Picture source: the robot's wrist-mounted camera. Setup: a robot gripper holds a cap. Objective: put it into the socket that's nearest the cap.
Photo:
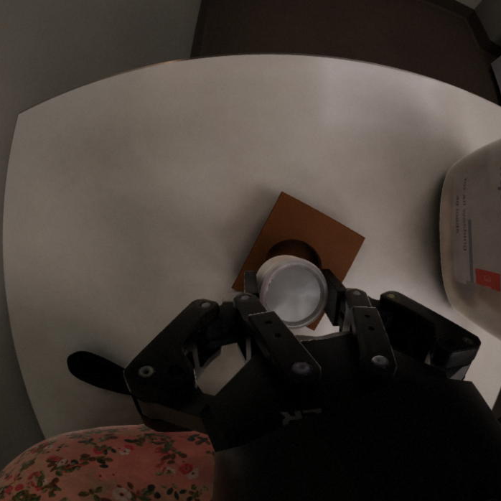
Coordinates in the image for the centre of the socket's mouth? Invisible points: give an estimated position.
[292, 269]
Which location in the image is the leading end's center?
[285, 287]
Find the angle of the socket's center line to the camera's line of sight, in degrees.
8°
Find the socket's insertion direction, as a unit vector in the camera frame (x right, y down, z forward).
[0.09, -0.10, 0.99]
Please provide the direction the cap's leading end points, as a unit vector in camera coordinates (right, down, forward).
[-0.02, -0.11, 0.99]
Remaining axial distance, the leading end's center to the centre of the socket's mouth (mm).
Unclear from nearly end-on: about 8 to 29 mm. A side view would help.
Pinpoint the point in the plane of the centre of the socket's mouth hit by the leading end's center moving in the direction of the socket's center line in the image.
[284, 282]
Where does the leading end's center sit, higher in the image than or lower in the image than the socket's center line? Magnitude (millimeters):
lower, 9.7 mm
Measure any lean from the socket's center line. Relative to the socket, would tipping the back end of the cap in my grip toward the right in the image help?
No
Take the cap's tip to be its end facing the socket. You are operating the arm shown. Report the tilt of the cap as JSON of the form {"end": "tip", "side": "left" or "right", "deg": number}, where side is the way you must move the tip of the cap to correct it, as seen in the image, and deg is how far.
{"end": "tip", "side": "right", "deg": 6}
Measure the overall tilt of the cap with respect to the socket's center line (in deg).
6°
